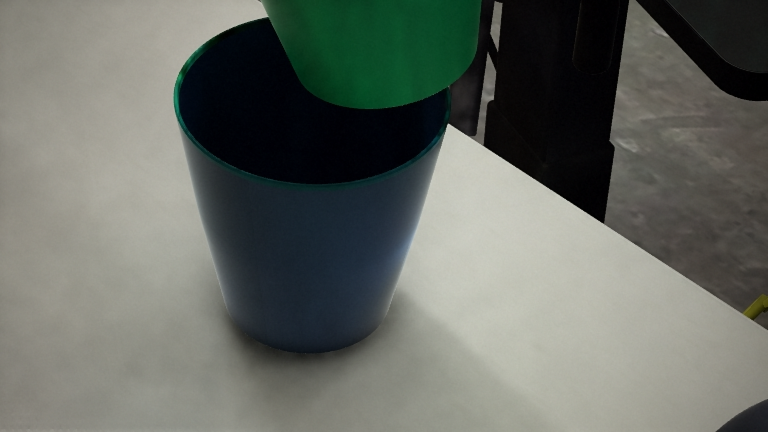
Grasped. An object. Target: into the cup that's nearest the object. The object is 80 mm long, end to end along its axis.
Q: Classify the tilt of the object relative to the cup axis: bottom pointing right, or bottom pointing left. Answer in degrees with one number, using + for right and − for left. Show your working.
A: Bottom at [386, 52]
10 mm back along its center line: [380, 23]
If it were straight, that would be at [387, 23]
The difference has a component of 7.0 px left
At about 3.59 px/mm, that's 7.0 / 3.59 = 1.9 mm
Its rear end leans asin(1.9 / 10) = 11° that way, so its bottom points right
=> +11

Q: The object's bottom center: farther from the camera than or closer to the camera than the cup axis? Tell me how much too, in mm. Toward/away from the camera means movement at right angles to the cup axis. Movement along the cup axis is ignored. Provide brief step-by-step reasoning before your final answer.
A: Bottom at [386, 52], cup at [312, 95]
Gap along the axis ≈ 15.0 mm
Pushed straight in, it lands at [383, 93]
Its miss has a component of 4.8 px farther from the camera
Scale that way ≈ 2.18 px/mm
Offset = 4.8 / 2.18 = 2.2 mm
=> 2.2 mm farther

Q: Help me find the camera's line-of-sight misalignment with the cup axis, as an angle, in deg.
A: 51

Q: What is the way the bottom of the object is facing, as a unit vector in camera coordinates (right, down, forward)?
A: [0.15, 0.75, 0.64]

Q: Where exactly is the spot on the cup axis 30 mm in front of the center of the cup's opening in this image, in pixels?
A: [315, 10]

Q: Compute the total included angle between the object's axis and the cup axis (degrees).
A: 11
